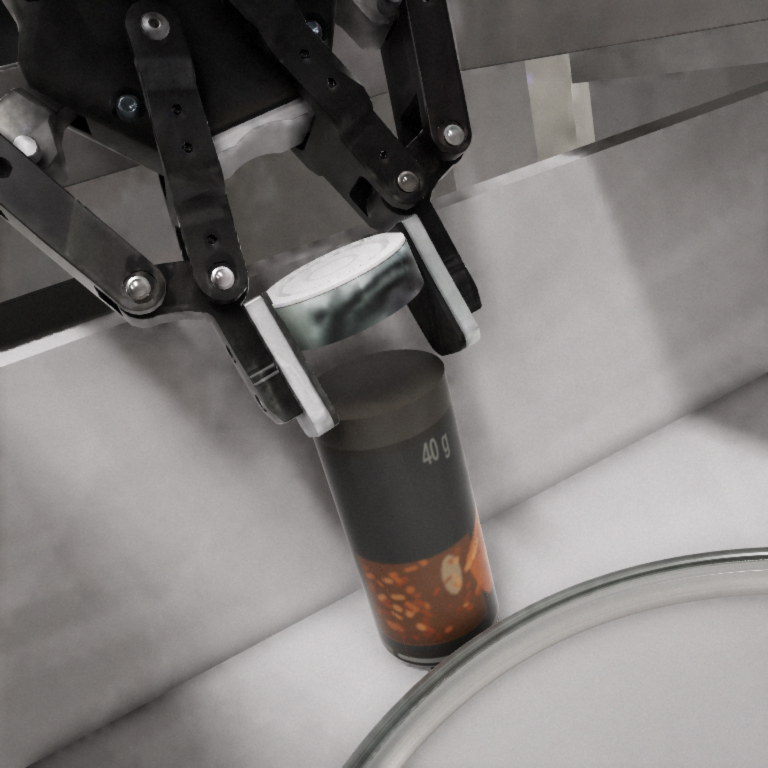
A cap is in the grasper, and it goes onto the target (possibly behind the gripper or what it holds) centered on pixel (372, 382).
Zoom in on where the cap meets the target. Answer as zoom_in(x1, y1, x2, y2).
zoom_in(190, 180, 490, 480)
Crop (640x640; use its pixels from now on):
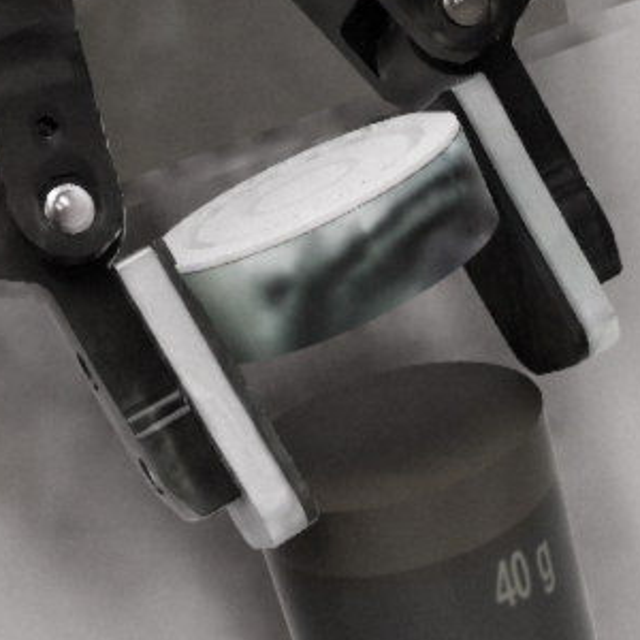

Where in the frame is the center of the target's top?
(388, 430)

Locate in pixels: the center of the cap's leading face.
(346, 280)

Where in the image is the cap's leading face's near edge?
(357, 327)

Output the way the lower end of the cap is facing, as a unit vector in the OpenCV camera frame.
[0.40, 0.84, 0.36]

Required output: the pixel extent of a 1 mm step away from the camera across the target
3.2

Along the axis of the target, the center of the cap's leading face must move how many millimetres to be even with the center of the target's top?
21.1 mm

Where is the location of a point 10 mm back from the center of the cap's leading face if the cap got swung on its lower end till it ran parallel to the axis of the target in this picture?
(325, 203)

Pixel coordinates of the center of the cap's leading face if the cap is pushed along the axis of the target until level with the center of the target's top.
(388, 432)

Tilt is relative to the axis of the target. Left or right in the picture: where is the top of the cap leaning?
Left

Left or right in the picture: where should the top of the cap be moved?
Right

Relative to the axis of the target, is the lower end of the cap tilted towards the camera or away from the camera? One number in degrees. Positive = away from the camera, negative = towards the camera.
-4
